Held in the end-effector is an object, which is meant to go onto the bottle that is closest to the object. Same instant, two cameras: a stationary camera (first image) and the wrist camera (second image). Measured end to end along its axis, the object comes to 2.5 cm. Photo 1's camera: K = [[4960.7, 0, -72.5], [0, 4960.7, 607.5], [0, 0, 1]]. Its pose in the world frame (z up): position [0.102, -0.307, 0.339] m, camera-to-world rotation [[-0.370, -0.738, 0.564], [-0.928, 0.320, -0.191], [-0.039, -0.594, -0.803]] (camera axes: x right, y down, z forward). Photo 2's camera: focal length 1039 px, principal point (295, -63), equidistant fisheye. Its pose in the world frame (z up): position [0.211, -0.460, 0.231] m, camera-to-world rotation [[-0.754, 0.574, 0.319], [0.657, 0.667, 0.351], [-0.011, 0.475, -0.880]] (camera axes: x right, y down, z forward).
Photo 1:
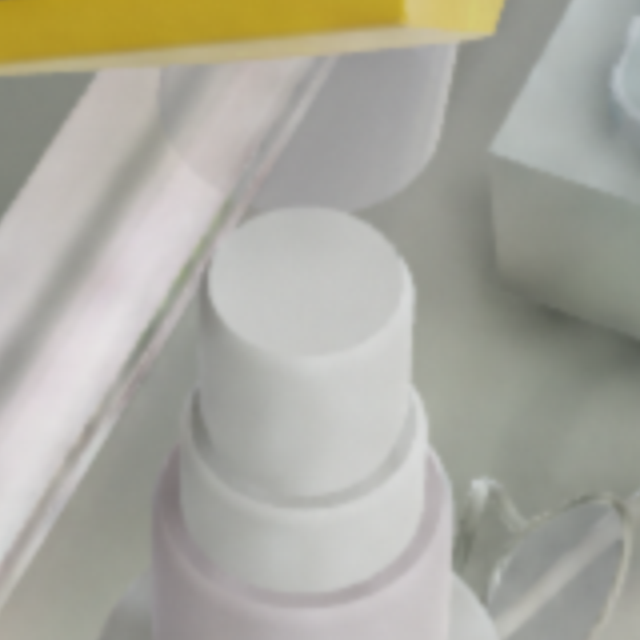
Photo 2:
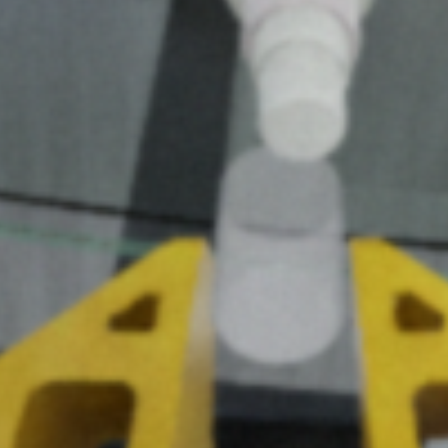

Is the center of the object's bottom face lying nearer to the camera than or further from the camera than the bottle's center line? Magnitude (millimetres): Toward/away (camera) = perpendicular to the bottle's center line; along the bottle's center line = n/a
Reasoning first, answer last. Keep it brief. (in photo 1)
Photo 1: leading end at (299, 104), bottle at (306, 279)
Photo 2: leading end at (281, 194), bottle at (301, 130)
Let g be the gap along the axis, d the offset away from photo 1's camera, and s the offset to the right in photo 1
s ≈ -0.7 mm
In photo 1 it looks 10.0 mm out along the axis: 0.65 g + 0.76 d = 10.0
In photo 2 it looks -2.7 mm across the axis (right is positive): -0.96 d - 0.27 s = -2.7
Solving: g = 11.9 mm, d = 3.0 mm
Answer: 3.0 mm further
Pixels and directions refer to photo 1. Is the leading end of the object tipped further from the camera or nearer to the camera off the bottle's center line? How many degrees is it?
2° further
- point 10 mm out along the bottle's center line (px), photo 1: (310, 166)
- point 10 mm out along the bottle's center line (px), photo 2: (301, 176)
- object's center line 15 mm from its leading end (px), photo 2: (278, 266)
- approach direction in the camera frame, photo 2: [0.01, -0.47, 0.88]
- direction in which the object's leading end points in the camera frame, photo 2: [0.01, -0.38, 0.92]
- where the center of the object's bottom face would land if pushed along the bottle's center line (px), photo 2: (282, 138)
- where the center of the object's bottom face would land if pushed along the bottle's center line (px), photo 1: (295, 240)
